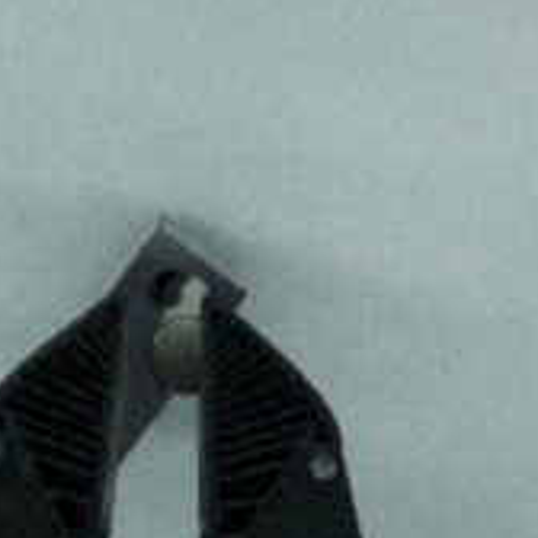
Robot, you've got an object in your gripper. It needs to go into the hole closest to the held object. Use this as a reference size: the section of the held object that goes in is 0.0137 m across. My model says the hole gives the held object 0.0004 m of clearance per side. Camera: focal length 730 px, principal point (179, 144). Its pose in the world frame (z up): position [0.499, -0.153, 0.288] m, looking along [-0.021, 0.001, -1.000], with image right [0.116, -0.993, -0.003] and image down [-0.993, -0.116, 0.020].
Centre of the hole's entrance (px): (171, 292)
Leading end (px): (186, 294)
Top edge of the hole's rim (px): (171, 270)
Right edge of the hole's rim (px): (193, 292)
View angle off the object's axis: 12°
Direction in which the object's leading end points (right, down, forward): [0.00, -0.01, 1.00]
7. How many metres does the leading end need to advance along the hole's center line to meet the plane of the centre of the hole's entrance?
Hard to tell from nearly end-on: probably 0.0040 to 0.0290 m. A side view would help.
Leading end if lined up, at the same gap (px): (171, 302)
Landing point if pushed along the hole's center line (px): (186, 285)
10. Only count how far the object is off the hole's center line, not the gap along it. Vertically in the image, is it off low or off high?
High
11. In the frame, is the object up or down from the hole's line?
It's up from the line in the frame.
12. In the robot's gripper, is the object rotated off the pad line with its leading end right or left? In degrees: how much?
0°
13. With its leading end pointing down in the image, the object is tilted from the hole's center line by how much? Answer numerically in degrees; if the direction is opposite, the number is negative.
0
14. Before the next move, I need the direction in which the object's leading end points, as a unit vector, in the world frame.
[-0.01, 0.00, -1.00]
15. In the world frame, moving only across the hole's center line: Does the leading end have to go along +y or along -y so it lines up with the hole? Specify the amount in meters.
+y, 0.0044 m
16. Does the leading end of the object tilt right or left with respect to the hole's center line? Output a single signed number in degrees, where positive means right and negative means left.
0
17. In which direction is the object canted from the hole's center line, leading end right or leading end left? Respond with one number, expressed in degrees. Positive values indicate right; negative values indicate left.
0
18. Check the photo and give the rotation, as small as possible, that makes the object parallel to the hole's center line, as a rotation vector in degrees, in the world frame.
[0, 0, 0]
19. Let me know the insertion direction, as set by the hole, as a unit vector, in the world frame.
[0.00, 0.00, -1.00]
